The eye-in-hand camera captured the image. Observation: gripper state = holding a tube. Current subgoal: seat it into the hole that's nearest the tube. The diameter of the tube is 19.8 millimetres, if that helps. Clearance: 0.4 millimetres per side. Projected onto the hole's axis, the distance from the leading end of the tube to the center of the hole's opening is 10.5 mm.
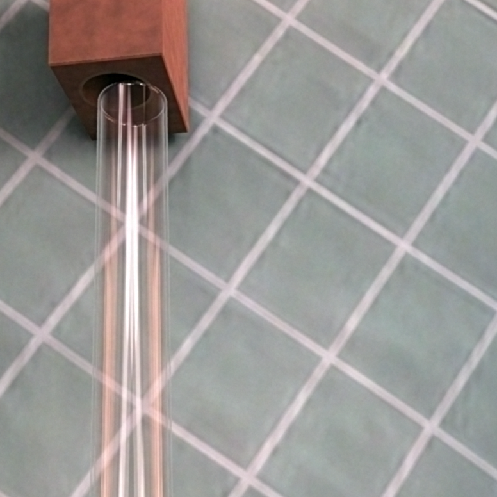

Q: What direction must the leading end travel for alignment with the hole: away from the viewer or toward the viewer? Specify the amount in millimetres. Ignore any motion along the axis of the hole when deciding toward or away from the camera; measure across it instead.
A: 12.4 mm away
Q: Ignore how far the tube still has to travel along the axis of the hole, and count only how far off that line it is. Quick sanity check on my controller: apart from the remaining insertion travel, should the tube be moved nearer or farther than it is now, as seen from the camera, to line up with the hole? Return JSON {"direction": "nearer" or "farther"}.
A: {"direction": "farther"}
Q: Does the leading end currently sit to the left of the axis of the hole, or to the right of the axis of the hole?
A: right
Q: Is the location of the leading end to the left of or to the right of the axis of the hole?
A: right
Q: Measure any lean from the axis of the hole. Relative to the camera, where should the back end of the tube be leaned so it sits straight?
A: Away from the camera
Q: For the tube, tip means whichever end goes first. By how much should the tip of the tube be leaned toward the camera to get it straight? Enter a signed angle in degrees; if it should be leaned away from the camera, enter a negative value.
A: 8.3°
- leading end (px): (132, 102)
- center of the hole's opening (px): (116, 91)
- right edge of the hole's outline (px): (150, 92)
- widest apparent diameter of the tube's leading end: 69 px
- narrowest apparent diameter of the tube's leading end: 44 px
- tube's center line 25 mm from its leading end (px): (132, 176)
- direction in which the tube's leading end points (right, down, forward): [-0.03, -0.93, 0.36]
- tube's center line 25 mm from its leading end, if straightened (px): (132, 183)
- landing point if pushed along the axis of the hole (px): (132, 69)
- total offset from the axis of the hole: 13.3 mm
